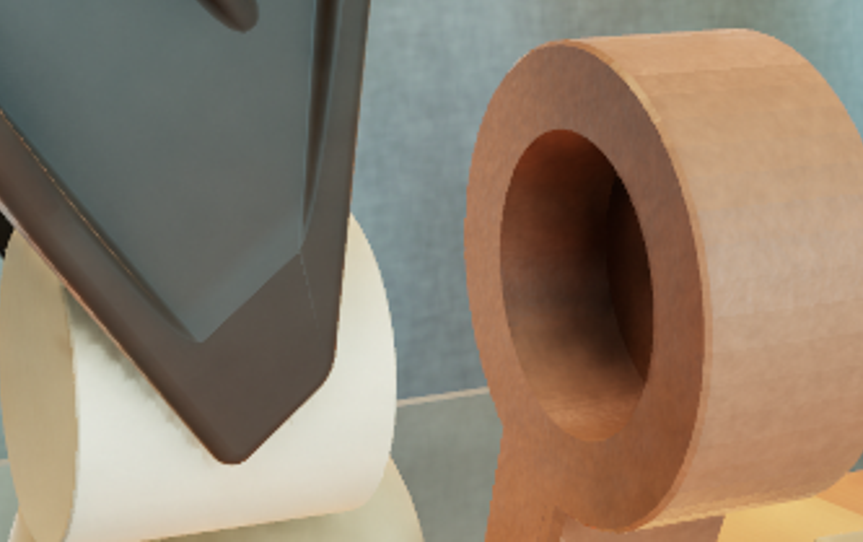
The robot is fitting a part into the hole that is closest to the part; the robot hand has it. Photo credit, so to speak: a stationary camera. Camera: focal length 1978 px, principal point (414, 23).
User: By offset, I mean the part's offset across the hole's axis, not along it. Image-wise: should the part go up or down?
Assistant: Up
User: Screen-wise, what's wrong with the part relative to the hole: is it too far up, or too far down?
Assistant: It's too far down on the screen.
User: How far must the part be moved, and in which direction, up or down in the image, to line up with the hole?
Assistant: 3.6 mm up
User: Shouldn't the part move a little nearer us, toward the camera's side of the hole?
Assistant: No
